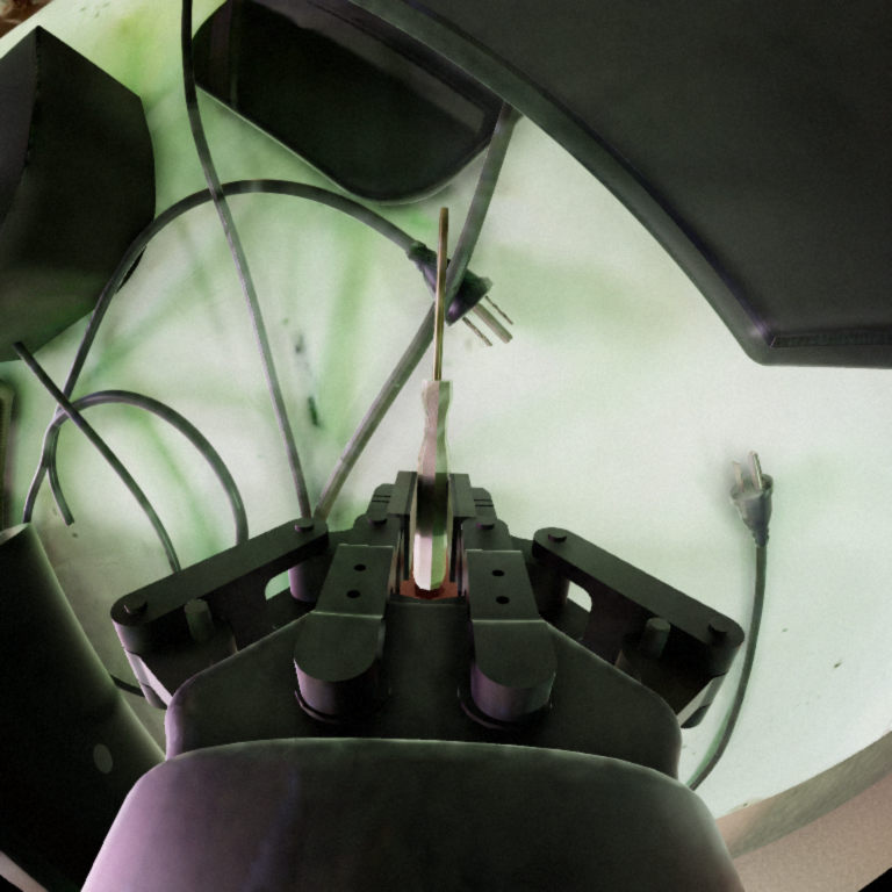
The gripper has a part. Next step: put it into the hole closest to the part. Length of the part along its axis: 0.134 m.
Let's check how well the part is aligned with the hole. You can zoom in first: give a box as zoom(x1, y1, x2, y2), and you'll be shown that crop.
zoom(350, 500, 490, 640)
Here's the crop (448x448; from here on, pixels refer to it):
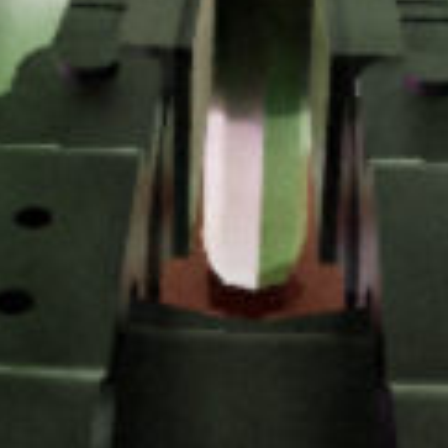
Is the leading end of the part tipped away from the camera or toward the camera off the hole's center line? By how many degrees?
away, 2°
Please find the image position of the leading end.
(253, 265)
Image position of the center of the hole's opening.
(249, 288)
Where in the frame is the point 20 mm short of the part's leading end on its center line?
(257, 114)
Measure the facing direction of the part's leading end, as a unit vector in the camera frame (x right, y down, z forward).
[-0.04, 0.97, 0.24]
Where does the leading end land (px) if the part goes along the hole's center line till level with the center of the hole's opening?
(252, 288)
